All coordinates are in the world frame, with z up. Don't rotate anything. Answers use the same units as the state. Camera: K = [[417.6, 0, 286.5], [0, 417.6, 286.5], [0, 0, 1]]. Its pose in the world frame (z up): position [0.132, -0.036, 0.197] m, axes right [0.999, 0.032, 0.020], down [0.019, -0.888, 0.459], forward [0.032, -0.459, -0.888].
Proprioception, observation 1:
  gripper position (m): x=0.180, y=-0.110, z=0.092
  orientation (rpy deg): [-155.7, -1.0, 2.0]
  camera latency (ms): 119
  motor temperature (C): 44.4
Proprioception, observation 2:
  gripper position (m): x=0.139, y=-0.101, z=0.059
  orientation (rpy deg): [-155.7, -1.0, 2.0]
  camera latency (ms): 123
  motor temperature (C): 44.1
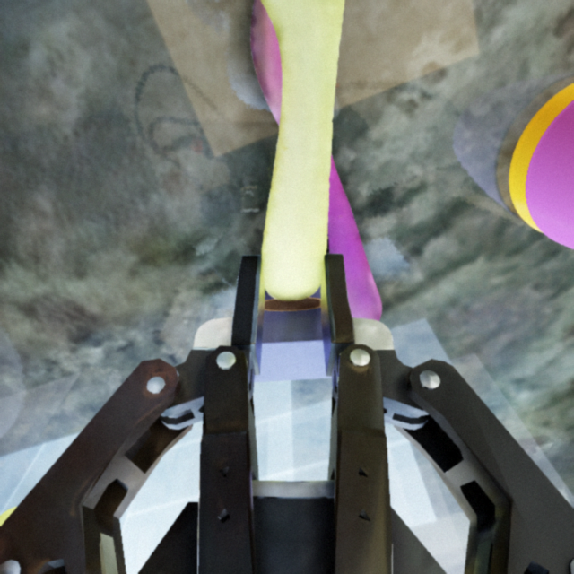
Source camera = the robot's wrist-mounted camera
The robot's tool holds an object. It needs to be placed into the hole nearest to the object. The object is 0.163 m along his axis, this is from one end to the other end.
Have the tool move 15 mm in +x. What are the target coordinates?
x=0.154, y=-0.101, z=0.059
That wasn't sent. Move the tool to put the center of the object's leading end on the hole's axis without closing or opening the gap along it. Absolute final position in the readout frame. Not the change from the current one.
x=0.139, y=-0.101, z=0.059
